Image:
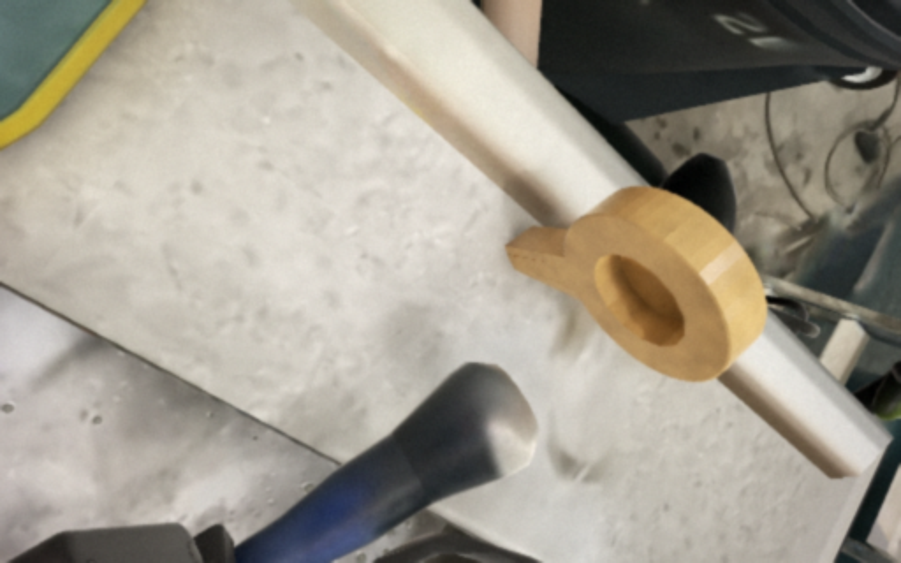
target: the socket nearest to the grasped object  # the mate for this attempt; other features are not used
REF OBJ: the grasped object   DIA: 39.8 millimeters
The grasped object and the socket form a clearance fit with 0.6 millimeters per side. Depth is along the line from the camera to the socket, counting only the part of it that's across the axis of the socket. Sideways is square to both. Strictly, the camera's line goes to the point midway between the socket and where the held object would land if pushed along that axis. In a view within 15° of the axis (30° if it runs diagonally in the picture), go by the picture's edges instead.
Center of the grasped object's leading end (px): (514, 400)
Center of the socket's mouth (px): (636, 301)
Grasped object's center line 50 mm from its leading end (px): (386, 482)
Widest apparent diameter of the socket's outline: 114 px
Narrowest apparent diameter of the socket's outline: 58 px
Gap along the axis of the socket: 58 mm
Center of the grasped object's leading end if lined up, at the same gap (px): (519, 399)
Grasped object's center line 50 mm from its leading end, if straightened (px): (397, 498)
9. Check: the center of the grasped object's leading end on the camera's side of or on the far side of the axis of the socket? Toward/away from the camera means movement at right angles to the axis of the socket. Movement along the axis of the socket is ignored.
Far side
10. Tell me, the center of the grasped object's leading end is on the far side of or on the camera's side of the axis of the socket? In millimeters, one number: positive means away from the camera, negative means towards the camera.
6
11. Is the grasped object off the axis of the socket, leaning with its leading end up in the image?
No
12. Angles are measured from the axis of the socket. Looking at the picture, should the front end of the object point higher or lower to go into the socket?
higher
